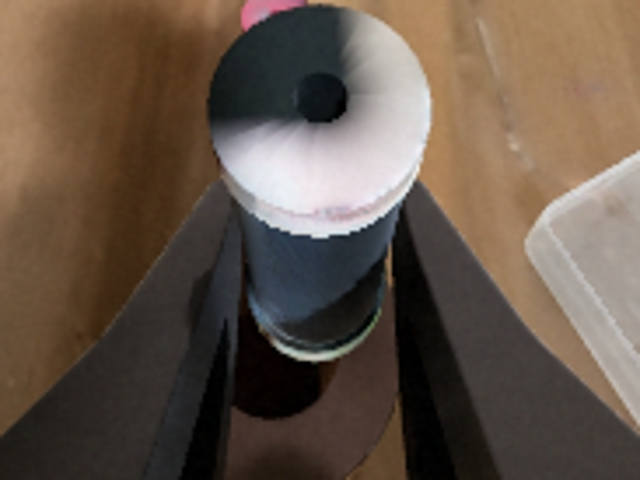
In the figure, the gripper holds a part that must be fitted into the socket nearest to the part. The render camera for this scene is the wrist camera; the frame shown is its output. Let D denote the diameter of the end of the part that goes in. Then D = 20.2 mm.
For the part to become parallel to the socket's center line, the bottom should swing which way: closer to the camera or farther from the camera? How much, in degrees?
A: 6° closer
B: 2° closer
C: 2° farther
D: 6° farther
A
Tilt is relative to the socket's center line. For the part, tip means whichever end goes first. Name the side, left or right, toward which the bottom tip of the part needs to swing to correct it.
left
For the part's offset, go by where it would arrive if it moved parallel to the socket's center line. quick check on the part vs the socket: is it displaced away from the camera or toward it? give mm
away from the camera, 4 mm
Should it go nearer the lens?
Yes
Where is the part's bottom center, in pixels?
(316, 282)
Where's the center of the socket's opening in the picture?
(274, 336)
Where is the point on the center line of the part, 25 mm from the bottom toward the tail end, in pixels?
(317, 228)
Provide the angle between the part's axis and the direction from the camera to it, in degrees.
14
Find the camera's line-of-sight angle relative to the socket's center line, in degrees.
16
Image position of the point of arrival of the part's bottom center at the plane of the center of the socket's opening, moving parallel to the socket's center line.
(303, 316)
